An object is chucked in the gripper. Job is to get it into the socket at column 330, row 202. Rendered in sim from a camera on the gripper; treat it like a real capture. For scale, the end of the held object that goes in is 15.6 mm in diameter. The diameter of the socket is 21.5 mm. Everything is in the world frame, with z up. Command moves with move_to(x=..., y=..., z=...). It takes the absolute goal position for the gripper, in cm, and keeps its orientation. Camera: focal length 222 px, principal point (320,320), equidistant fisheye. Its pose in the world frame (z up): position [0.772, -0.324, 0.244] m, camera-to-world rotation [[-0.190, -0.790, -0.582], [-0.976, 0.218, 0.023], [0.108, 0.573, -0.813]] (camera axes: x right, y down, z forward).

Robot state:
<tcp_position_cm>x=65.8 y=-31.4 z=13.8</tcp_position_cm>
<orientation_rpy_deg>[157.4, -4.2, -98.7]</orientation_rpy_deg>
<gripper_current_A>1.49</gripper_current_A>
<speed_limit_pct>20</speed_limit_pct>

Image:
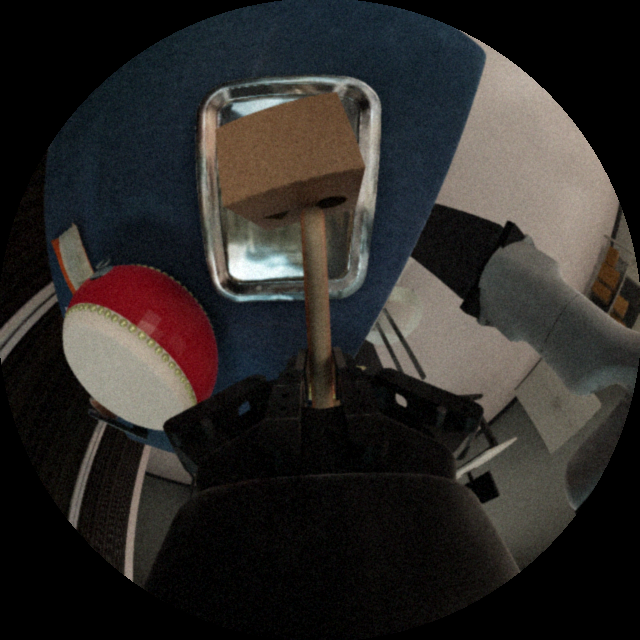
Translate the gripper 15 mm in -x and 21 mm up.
move_to(x=64.3, y=-31.4, z=15.9)
